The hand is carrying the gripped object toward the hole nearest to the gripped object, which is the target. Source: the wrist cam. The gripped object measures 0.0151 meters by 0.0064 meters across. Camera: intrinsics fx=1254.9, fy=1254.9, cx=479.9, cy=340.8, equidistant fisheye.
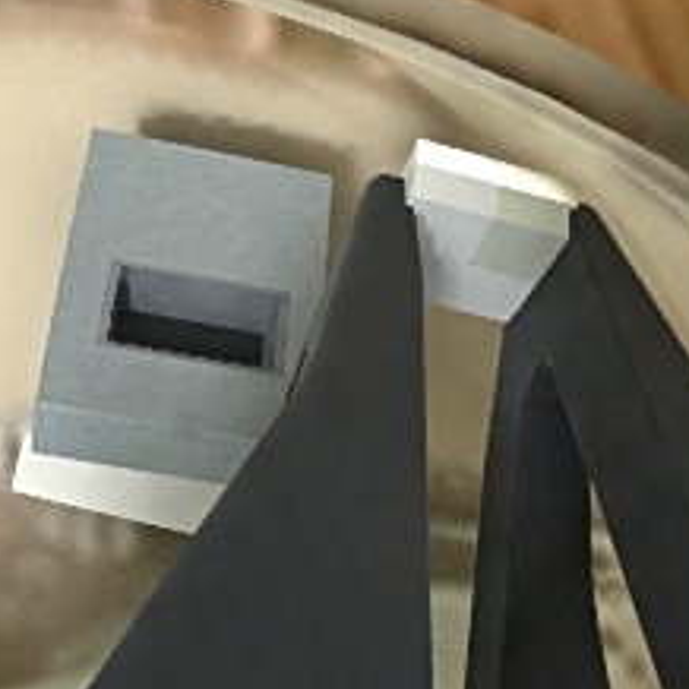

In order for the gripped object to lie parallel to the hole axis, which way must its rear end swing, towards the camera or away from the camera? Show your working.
If it were straight, the gripped object would be seen about 39° from end-on
It's seen about 36° from end-on
Its rear end leans 39 - 36 = 3° towards the camera, so its leading end points away from the camera
Answer: away

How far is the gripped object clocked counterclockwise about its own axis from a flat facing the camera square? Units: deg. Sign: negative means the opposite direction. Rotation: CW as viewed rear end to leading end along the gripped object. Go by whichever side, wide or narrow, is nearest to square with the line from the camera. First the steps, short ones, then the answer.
Across its leading end, its midline runs from [368, 258] to [517, 296]
Square to the camera, that would run from [376, 237] to [510, 318]
So it's rolled about 21° counterclockwise
Answer: 21

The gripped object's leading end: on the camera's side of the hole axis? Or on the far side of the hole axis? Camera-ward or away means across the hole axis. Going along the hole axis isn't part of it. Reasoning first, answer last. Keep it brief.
Leading end at [443, 277], hole at [195, 317]
Gap along the axis ≈ 26.2 mm
Pushed straight in, it lands at [368, 402]
Its miss has a component of 6.3 px towards the camera
Scale that way ≈ 7.54 px/mm
Offset = 6.3 / 7.54 = 0.8 mm
Answer: camera's side

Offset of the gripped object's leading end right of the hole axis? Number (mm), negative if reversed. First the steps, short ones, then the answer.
Leading end at [443, 277], hole at [195, 317]
Gap along the axis ≈ 26.2 mm
Pushed straight in, it lands at [368, 402]
Its miss has a component of 192.8 px right
Scale that way ≈ 8.87 px/mm
Offset = 192.8 / 8.87 = 21.7 mm
Answer: 21.7

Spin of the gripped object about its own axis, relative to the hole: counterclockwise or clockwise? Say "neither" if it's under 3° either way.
clockwise
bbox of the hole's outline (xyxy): [106, 264, 280, 371]
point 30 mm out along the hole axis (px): [249, 152]
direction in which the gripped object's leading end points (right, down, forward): [-0.33, 0.46, 0.82]
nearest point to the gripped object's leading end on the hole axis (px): [241, 177]
